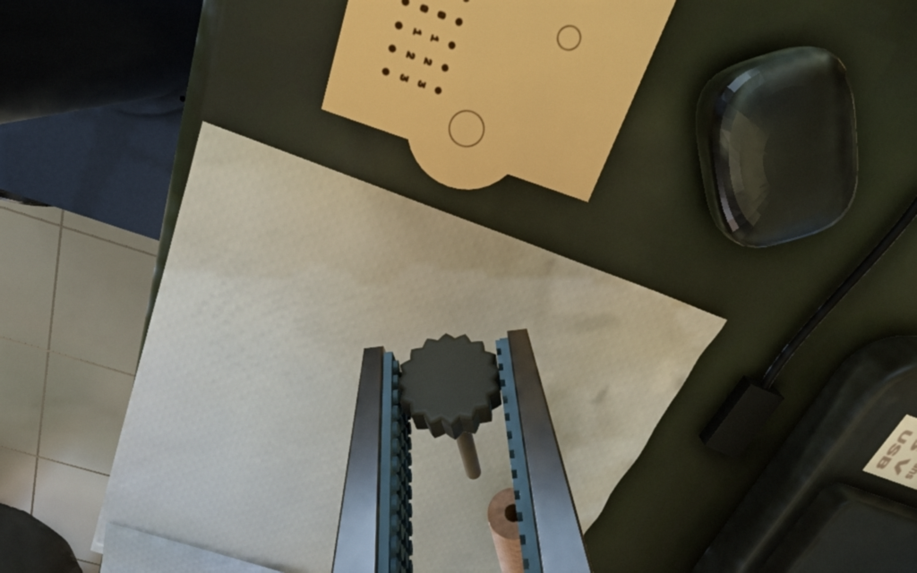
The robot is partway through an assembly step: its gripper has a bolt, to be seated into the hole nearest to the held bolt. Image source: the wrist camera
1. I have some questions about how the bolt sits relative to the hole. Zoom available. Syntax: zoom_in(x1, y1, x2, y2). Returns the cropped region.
zoom_in(380, 390, 530, 540)
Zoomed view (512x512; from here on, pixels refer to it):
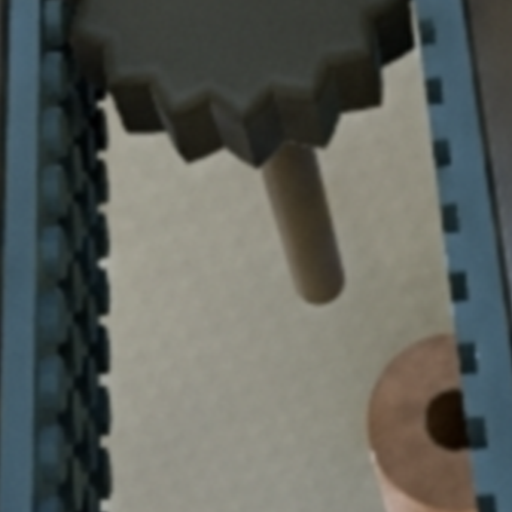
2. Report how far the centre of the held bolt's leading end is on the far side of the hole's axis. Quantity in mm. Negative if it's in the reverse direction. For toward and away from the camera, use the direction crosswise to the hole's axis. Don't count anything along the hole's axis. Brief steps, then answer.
Leading end at (319, 281), hole at (455, 419)
Gap along the axis ≈ 24.4 mm
Pushed straight in, it lands at (347, 383)
Its miss has a component of 59.5 px to the far side
Scale that way ≈ 10.06 px/mm
Offset = 59.5 / 10.06 = 5.9 mm
Final answer: 5.9
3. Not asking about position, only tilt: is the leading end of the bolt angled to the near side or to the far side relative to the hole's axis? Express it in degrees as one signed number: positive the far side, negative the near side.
3
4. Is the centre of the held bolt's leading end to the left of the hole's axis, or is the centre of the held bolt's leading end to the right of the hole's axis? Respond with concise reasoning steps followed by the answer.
Leading end at (319, 281), hole at (455, 419)
Gap along the axis ≈ 24.4 mm
Pushed straight in, it lands at (347, 383)
Its miss has a component of 97.5 px left
Scale that way ≈ 10.03 px/mm
Offset = 97.5 / 10.03 = 9.7 mm
Final answer: Left
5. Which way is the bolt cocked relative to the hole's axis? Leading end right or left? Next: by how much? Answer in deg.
0 degrees
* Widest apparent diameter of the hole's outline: 60 px
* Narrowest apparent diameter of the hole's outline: 59 px
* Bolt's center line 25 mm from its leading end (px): (289, 165)
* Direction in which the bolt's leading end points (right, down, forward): [0.12, 0.62, 0.78]
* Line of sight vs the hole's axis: 20 degrees
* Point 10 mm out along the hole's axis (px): (448, 380)
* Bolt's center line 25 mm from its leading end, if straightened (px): (285, 153)
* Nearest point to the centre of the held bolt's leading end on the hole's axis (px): (437, 318)
